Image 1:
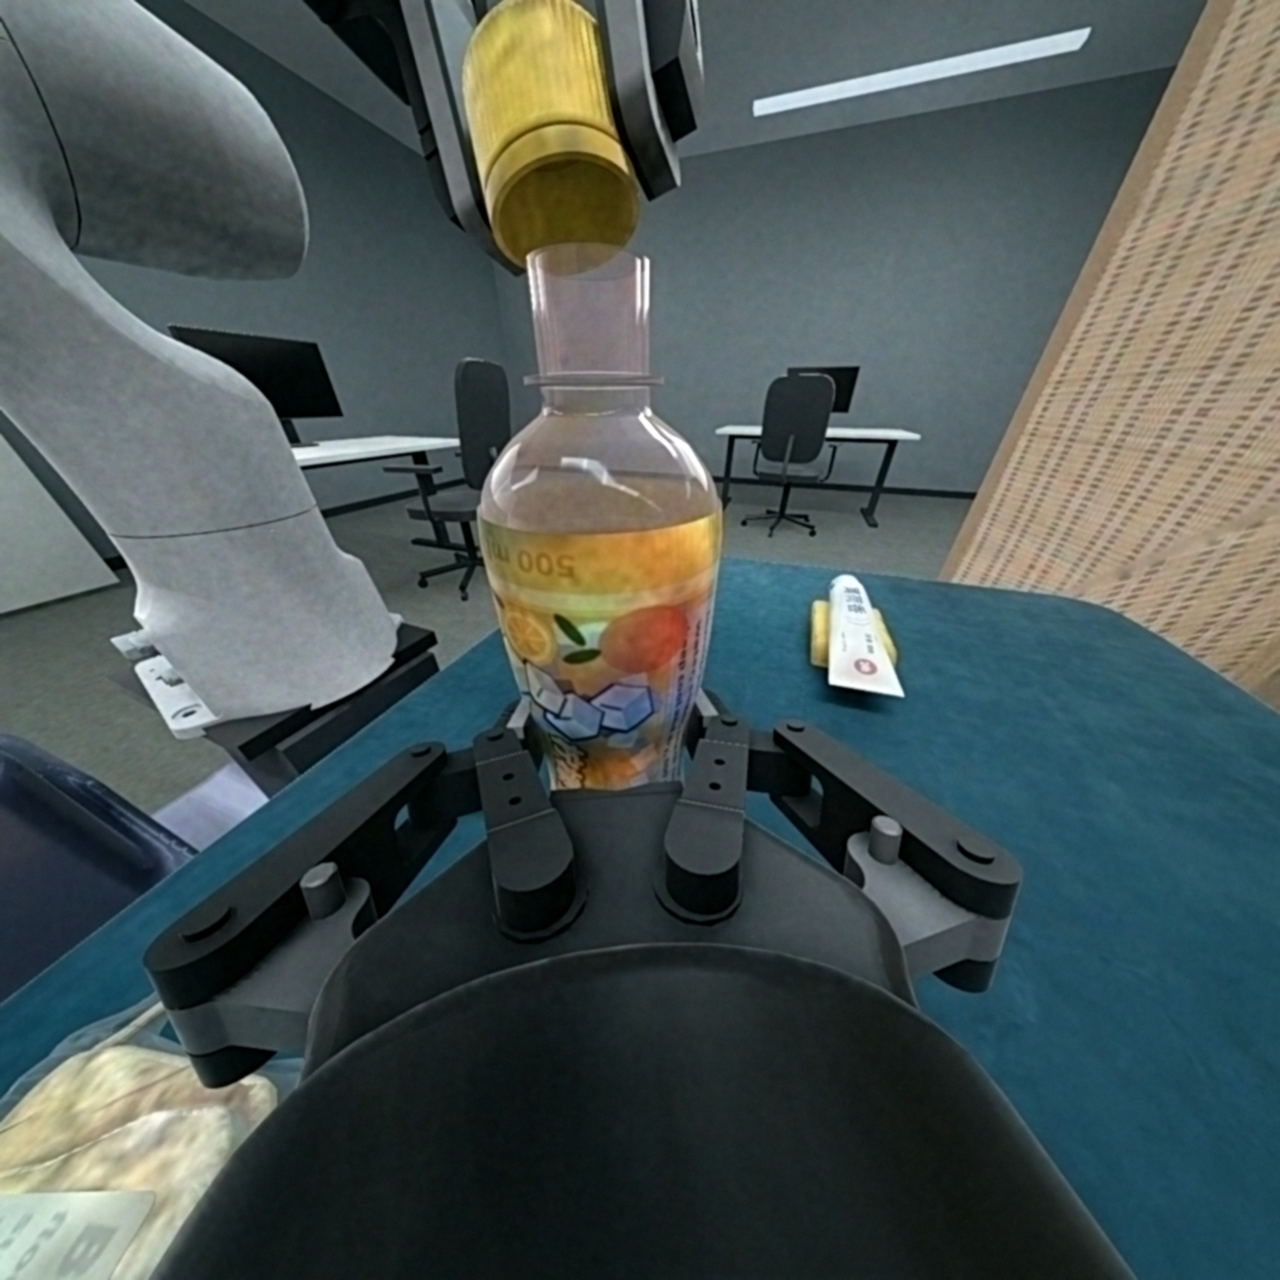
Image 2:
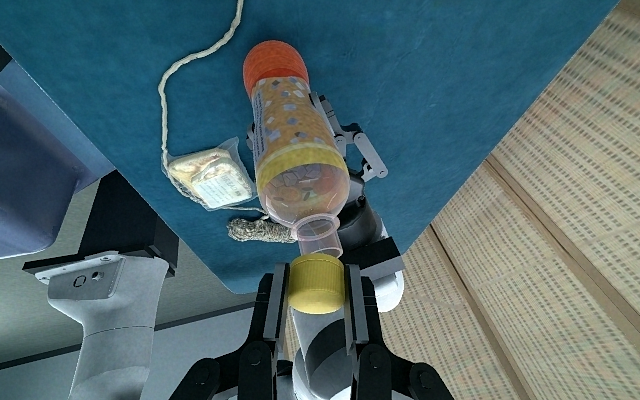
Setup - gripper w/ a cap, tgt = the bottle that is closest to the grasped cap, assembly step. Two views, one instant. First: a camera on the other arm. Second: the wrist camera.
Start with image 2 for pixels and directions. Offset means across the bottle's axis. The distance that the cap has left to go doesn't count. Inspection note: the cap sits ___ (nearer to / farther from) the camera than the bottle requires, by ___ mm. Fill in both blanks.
Nearer to, 3 mm
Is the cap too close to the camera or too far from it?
Too close
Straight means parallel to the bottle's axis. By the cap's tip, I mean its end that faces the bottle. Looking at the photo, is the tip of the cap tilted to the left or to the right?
To the right.
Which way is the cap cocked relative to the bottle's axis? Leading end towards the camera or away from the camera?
Away
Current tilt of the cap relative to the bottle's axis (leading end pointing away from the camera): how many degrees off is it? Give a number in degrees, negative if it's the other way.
14
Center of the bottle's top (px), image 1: x=588, y=263
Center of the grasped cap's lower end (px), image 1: x=567, y=225
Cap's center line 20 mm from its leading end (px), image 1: x=542, y=94
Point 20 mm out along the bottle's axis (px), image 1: x=580, y=108
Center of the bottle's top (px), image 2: x=323, y=257
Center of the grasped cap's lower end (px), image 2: x=317, y=268
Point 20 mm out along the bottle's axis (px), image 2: x=332, y=290
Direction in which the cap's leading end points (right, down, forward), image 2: [0.02, -0.69, 0.72]
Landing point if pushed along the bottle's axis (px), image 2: x=314, y=257
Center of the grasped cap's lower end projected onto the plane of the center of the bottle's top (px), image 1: x=570, y=269
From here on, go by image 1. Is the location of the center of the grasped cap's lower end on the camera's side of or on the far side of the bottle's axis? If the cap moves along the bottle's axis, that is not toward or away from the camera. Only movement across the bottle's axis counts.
Far side
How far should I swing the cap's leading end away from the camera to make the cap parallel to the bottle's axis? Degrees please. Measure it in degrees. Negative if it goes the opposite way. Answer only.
17
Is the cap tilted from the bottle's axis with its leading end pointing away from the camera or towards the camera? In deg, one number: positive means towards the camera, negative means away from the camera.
17
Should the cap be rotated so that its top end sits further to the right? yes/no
yes
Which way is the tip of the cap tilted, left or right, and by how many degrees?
Right, 9 degrees
